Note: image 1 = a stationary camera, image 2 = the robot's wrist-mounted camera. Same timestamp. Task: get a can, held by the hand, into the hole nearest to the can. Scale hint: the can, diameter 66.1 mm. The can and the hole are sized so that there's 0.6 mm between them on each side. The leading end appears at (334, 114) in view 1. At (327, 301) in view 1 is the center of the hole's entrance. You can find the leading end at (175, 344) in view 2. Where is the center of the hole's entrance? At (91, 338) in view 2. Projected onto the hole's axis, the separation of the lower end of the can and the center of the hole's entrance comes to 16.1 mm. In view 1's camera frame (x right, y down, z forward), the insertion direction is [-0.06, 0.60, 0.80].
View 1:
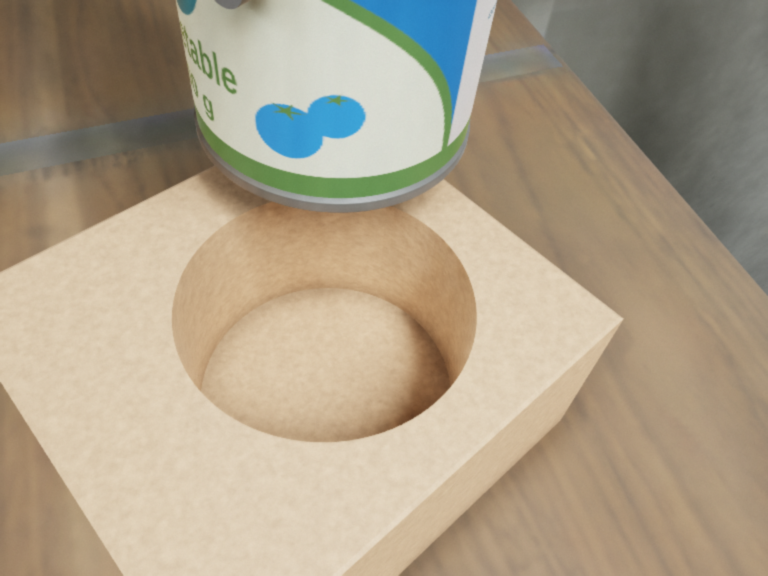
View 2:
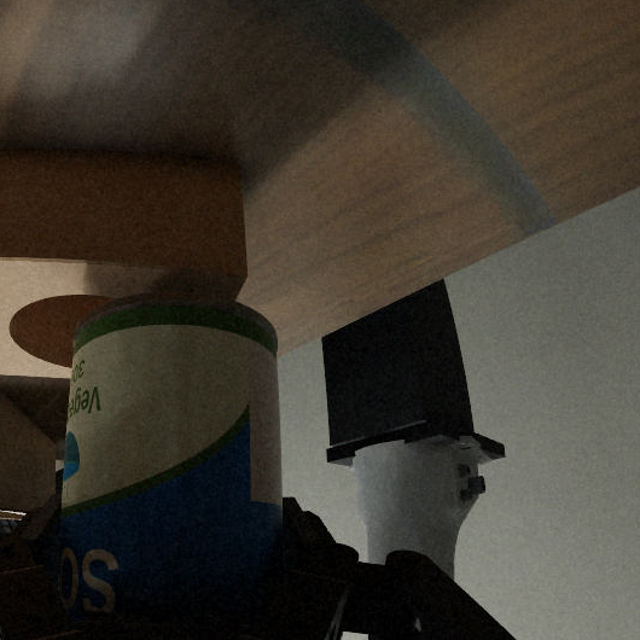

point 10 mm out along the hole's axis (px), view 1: (326, 273)
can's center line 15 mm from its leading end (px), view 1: (335, 61)
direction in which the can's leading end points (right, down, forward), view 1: [-0.08, 0.60, 0.80]
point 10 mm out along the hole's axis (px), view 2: (89, 361)
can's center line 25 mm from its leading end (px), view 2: (173, 417)
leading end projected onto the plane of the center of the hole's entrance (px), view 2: (176, 302)
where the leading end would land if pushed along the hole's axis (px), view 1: (334, 164)

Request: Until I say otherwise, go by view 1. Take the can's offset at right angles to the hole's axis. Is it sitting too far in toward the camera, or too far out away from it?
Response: Too far out away from it

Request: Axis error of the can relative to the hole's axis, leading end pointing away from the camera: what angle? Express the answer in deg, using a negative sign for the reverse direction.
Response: 0

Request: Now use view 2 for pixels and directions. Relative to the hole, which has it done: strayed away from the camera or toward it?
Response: toward

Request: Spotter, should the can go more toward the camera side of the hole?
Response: No
